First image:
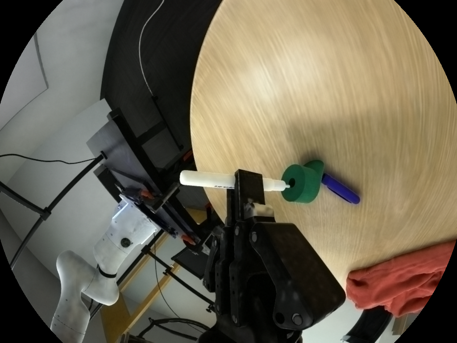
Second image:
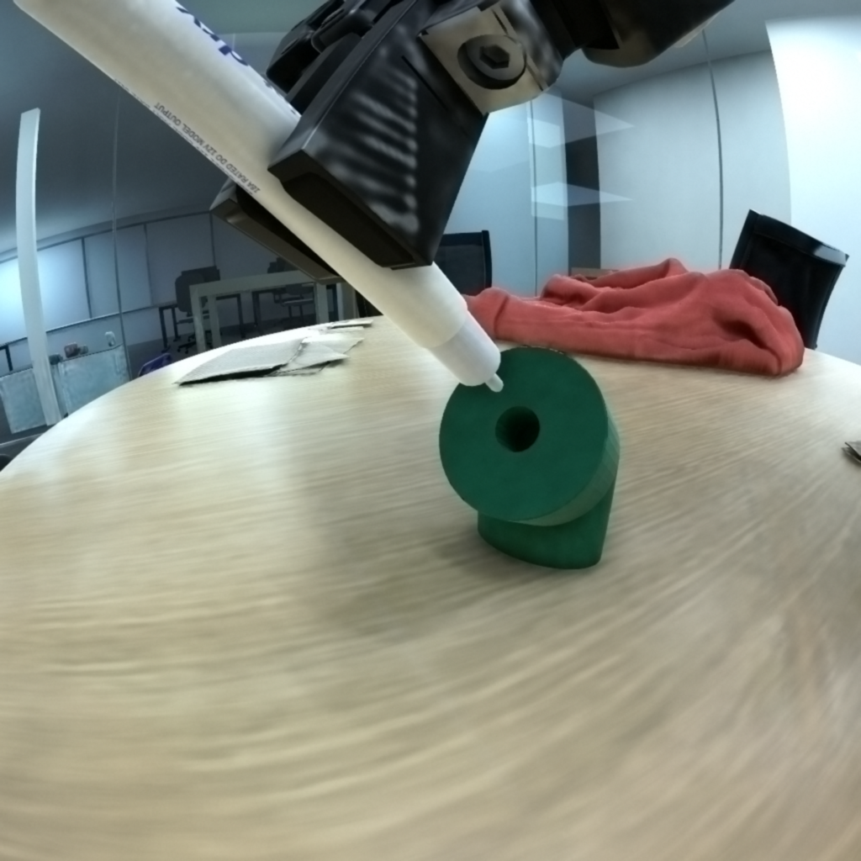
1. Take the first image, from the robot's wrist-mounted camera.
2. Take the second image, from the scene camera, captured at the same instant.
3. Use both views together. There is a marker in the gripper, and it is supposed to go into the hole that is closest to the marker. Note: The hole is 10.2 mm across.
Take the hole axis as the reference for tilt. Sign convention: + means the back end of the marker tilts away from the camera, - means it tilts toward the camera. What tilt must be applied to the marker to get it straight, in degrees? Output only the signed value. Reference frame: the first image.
+7
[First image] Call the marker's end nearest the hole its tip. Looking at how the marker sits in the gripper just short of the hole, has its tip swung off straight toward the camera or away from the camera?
Its tip has swung 7° away from the camera.
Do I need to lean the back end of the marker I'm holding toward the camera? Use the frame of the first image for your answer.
No.
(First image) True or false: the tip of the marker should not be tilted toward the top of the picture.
True
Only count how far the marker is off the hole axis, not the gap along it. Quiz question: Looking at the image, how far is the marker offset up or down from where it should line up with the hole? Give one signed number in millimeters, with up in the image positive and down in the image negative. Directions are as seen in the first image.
-3.9 mm
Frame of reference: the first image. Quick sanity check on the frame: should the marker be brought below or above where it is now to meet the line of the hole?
Above
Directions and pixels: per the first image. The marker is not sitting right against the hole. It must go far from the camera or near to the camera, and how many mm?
Far from the camera, by 5.9 mm.
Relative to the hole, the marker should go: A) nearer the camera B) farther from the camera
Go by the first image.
B
